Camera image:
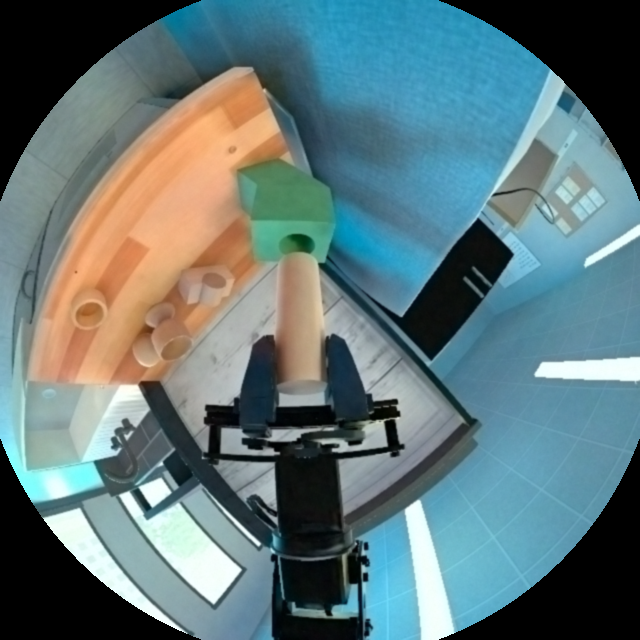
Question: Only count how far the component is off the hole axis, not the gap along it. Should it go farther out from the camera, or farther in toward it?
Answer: Farther out from the camera, 8.2 mm.
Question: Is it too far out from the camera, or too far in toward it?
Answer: Too far in toward the camera, 8.2 mm.
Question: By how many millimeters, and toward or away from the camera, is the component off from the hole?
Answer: 8.2 mm toward the camera.
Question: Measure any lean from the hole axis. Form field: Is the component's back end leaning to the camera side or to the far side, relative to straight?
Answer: The back end leans 9° to the camera side.
